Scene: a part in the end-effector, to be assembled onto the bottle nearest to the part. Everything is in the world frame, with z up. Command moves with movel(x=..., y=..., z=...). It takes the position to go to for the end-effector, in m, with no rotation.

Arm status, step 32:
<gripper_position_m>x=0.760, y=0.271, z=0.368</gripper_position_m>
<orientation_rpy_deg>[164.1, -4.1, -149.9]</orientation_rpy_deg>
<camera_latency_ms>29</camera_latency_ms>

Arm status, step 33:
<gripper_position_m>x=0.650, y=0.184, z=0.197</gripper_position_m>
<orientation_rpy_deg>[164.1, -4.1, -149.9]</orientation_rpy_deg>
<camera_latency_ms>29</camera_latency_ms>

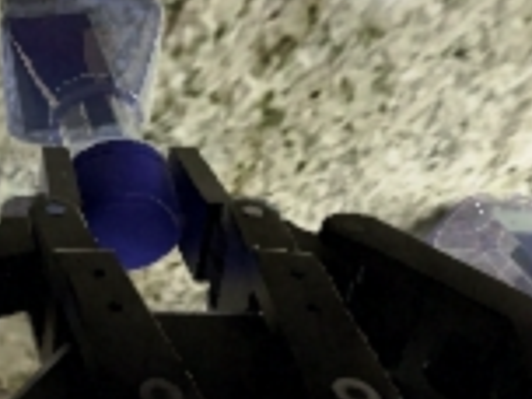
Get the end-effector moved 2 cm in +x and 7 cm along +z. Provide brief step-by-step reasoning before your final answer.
Now at x=0.650, y=0.184, z=0.197
Move by x=0.020, y=0.000, z=0.070
x: 0.650 + 0.020 = 0.670
y: 0.184 + 0.000 = 0.184
z: 0.197 + 0.070 = 0.267
So: movel(x=0.670, y=0.184, z=0.267)
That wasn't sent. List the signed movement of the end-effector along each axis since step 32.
x=-0.110, y=-0.087, z=-0.171
